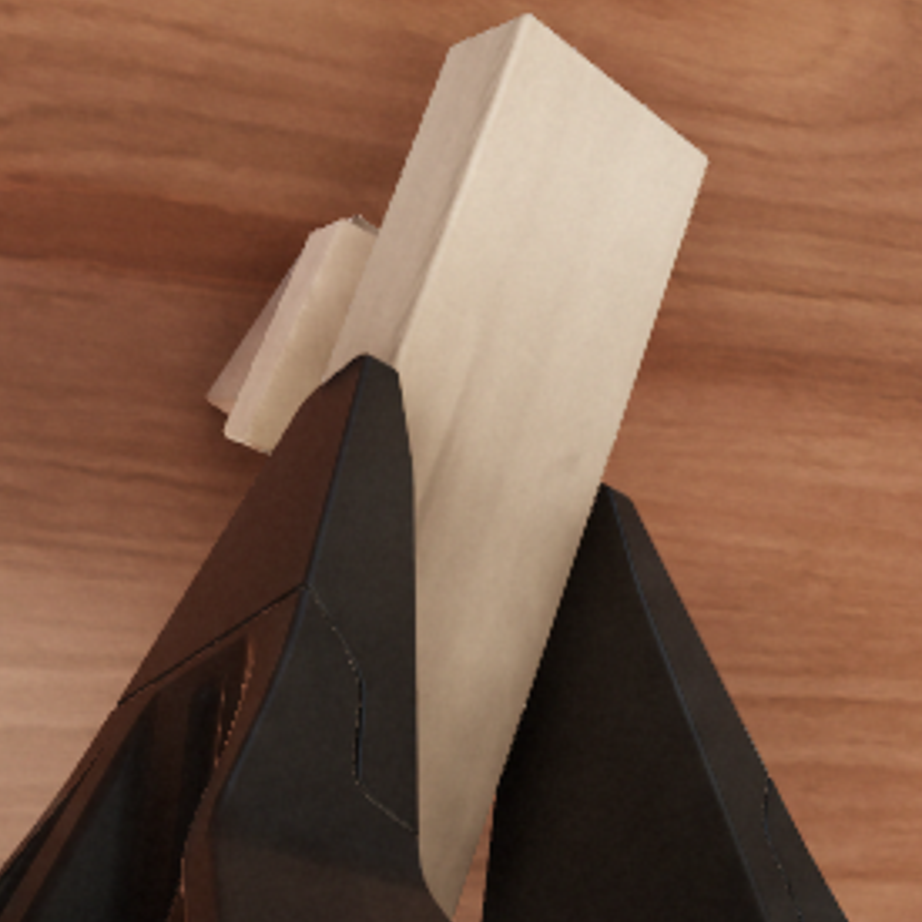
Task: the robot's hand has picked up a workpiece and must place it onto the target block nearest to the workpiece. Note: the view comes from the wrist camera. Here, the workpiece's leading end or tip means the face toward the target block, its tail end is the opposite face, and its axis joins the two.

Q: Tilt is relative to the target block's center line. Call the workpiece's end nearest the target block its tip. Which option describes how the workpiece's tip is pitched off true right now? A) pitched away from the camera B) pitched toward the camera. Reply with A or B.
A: B

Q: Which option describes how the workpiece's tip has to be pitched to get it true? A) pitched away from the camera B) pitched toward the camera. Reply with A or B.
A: A

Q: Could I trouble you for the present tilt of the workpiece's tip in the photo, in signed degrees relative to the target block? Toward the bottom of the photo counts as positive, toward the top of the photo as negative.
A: +4°

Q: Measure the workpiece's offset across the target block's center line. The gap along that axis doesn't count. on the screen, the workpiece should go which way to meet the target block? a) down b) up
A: b

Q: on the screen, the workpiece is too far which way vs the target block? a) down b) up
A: a

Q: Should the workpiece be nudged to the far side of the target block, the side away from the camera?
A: Yes

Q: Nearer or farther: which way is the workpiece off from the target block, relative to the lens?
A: Nearer

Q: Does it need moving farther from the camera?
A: Yes.
